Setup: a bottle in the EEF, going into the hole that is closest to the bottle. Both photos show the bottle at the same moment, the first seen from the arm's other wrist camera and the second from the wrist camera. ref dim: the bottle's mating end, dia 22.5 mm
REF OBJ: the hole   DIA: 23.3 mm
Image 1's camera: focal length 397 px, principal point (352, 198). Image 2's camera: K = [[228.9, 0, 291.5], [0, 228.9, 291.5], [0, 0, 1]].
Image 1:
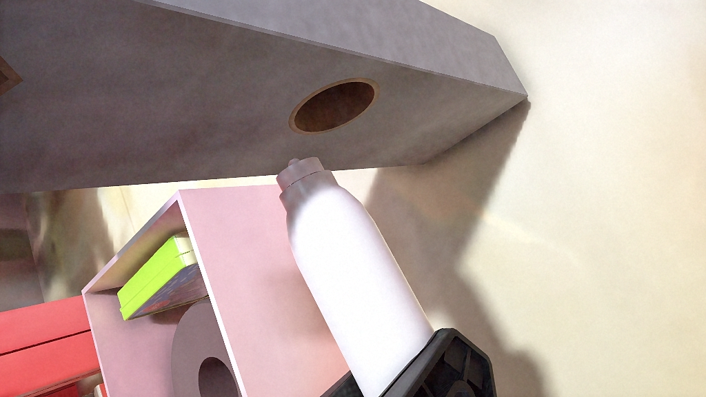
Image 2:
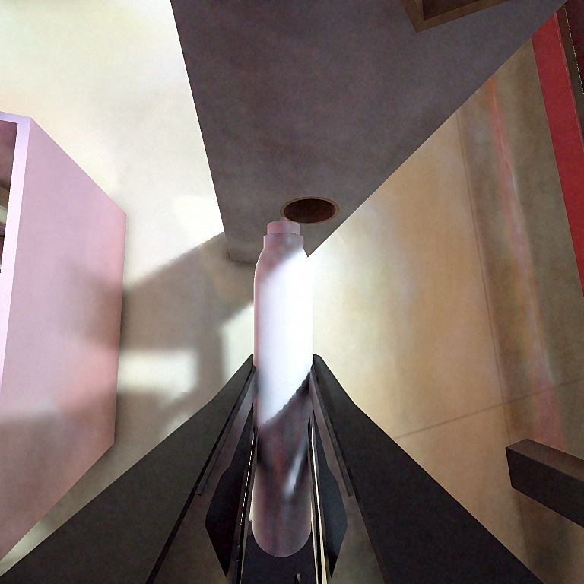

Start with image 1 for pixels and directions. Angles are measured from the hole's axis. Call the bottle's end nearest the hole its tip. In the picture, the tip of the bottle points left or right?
left

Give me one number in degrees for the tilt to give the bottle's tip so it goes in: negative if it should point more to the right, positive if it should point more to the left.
-5.7°

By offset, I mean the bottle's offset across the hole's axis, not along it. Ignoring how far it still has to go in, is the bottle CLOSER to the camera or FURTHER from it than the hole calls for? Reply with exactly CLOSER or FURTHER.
FURTHER

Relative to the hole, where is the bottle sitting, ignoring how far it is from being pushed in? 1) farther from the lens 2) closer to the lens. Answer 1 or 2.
1

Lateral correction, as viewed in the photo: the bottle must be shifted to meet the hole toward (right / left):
Right

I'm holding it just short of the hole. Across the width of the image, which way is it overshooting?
To the left.

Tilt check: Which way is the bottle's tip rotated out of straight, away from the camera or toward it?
The tip is rotated 4.5° toward the camera.

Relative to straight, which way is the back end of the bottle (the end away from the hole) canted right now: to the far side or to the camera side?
Far side

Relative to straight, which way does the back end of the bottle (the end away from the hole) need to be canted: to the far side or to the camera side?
Camera side
